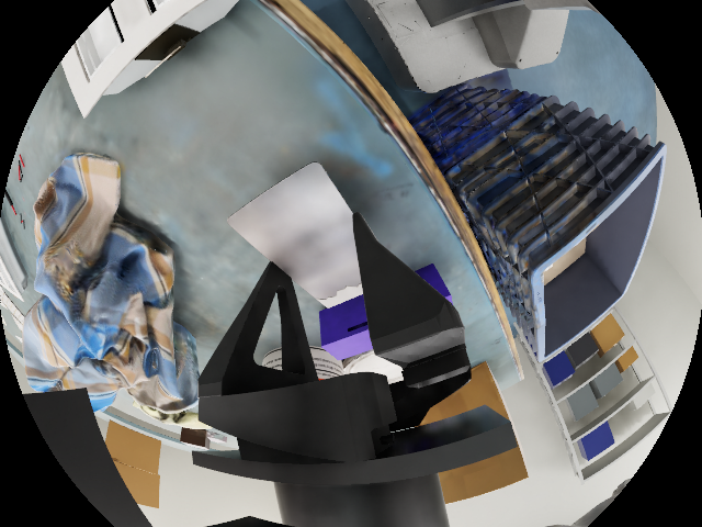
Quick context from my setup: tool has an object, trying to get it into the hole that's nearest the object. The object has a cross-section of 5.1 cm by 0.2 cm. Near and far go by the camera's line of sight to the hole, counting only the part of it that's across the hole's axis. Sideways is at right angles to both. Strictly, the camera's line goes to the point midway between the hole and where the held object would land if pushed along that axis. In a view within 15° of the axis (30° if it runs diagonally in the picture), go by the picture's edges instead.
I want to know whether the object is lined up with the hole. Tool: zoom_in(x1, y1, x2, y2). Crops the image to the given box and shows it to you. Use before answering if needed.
zoom_in(190, 110, 490, 410)
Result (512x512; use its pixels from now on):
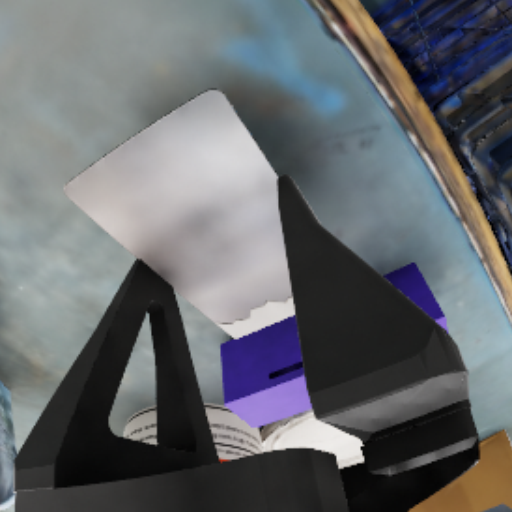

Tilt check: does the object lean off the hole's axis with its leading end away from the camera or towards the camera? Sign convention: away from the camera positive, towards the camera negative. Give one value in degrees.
6

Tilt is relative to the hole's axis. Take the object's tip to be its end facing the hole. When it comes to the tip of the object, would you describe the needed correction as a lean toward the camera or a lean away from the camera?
Toward

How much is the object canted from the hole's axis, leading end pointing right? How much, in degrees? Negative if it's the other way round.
5

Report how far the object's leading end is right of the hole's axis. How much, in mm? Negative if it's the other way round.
-0.6

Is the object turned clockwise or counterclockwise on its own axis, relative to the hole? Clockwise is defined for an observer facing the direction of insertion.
Clockwise

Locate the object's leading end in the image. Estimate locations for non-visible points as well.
[289, 315]

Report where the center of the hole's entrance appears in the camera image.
[320, 357]

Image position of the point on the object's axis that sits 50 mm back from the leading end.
[221, 240]

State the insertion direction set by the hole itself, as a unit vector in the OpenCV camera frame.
[0.42, 0.65, 0.63]

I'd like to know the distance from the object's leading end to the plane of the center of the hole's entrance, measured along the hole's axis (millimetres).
34.4 mm

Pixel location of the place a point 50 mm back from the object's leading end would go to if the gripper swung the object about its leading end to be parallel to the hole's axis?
[227, 223]

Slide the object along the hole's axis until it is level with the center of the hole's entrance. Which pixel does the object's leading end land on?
[319, 358]

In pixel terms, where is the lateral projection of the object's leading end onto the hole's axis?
[290, 313]
